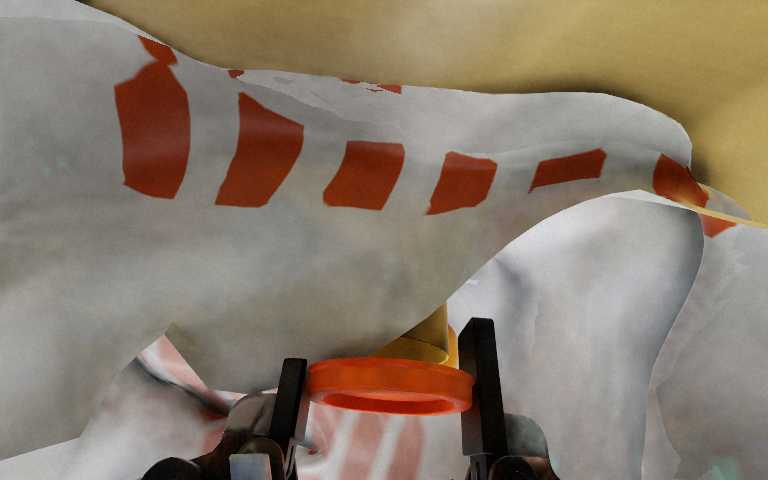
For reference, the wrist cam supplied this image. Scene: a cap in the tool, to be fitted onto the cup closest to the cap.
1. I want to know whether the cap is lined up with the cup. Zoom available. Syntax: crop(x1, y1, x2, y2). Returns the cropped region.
crop(290, 210, 550, 470)
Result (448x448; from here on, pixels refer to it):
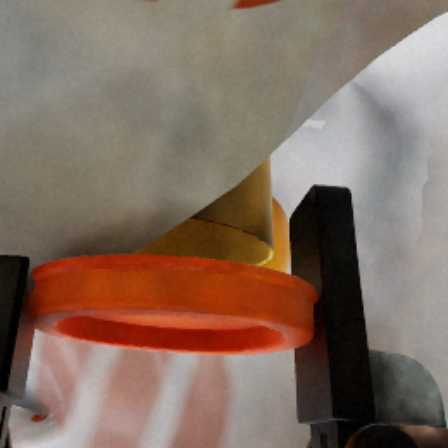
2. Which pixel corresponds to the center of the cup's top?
x=167, y=246
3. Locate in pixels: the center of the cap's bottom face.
x=171, y=289
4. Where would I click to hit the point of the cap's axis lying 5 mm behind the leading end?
x=170, y=318
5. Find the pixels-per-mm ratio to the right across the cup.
4.6
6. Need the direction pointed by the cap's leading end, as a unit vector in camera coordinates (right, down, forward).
[0.04, -0.85, 0.53]
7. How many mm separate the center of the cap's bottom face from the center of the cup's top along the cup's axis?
12.3 mm
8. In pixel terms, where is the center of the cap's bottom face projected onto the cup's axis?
x=161, y=306
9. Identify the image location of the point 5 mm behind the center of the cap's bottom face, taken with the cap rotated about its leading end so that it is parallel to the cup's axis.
x=169, y=318
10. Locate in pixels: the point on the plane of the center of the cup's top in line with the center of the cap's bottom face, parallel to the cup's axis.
x=177, y=222
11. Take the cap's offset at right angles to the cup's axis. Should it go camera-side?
No.
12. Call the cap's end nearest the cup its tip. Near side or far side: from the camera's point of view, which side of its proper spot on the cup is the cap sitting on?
Near side
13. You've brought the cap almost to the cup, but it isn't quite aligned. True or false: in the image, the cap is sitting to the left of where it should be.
False
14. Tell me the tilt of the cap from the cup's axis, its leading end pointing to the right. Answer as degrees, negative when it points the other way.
-4
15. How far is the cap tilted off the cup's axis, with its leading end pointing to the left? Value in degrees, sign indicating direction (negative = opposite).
4
